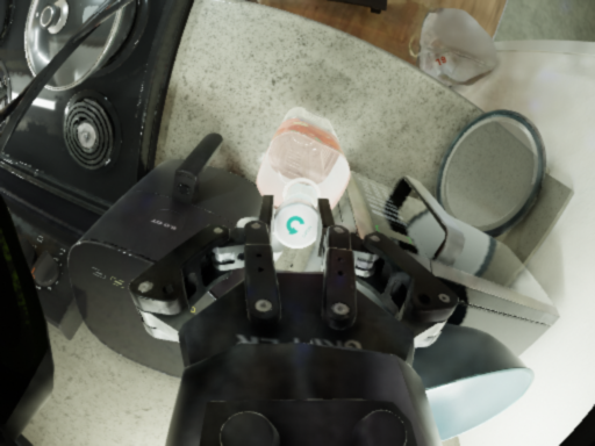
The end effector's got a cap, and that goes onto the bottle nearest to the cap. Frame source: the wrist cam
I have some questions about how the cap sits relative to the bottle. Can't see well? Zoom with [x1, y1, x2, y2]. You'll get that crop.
[250, 170, 370, 290]
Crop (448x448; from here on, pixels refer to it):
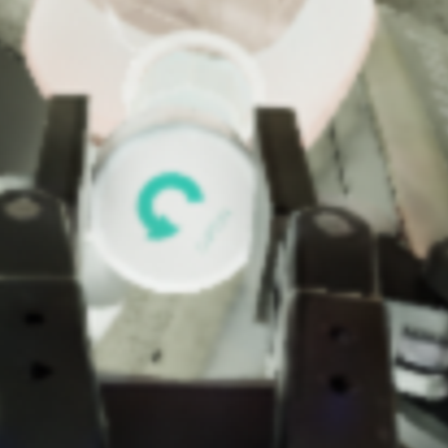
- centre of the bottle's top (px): (185, 137)
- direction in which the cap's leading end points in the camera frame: [-0.04, -0.20, 0.98]
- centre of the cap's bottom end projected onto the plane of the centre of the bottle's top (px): (179, 124)
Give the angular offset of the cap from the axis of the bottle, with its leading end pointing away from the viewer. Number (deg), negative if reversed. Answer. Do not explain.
+19.4
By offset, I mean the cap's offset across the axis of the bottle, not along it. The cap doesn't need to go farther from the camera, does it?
Yes, it does.
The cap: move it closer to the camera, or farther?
Farther
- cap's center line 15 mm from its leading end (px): (176, 200)
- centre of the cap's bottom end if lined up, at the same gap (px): (181, 198)
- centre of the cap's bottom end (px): (173, 184)
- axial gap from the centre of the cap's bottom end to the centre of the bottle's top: 25 mm
